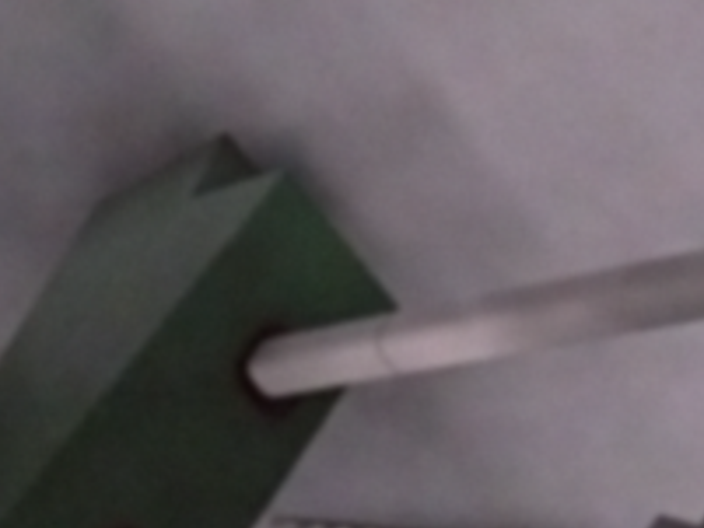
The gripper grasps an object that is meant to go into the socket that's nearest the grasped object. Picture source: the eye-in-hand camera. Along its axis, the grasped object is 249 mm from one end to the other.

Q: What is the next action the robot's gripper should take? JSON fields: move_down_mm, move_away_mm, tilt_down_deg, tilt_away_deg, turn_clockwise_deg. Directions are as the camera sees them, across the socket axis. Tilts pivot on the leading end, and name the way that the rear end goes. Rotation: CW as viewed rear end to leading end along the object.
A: {"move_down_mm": 0.7, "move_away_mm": 4.2, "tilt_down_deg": 0, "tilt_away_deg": -2, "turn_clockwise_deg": 0}
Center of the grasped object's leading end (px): (267, 368)
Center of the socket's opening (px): (275, 371)
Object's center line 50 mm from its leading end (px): (535, 316)
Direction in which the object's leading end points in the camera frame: [-0.75, 0.27, 0.60]
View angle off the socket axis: 38 degrees
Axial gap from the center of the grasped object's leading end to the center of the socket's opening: 4 mm
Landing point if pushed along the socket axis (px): (251, 371)
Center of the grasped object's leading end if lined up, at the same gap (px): (291, 368)
